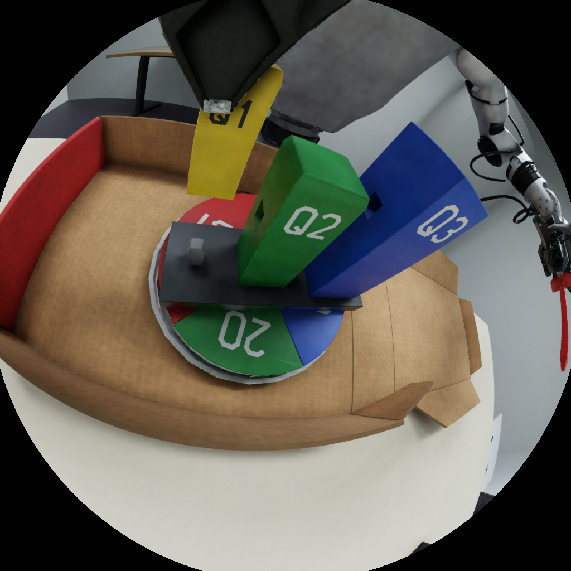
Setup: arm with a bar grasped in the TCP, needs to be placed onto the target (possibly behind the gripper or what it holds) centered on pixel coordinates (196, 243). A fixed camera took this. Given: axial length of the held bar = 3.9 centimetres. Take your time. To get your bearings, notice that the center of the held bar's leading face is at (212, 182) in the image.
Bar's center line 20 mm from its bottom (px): (227, 126)
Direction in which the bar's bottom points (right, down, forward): [-0.41, 0.38, 0.83]
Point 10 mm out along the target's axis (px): (198, 227)
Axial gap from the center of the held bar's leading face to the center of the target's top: 25 mm
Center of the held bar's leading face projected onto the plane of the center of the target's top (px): (204, 230)

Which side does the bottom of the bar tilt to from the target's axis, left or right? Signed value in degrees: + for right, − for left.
0

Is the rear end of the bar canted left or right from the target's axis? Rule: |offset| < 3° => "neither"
neither

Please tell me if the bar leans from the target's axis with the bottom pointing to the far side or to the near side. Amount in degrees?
0°

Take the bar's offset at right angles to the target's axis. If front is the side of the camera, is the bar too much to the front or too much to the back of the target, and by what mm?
Too much to the back, 6 mm.

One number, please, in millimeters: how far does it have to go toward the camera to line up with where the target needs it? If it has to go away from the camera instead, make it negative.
+6 mm

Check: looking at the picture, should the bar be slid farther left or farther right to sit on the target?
Farther left

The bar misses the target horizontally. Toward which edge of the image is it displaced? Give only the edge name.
right
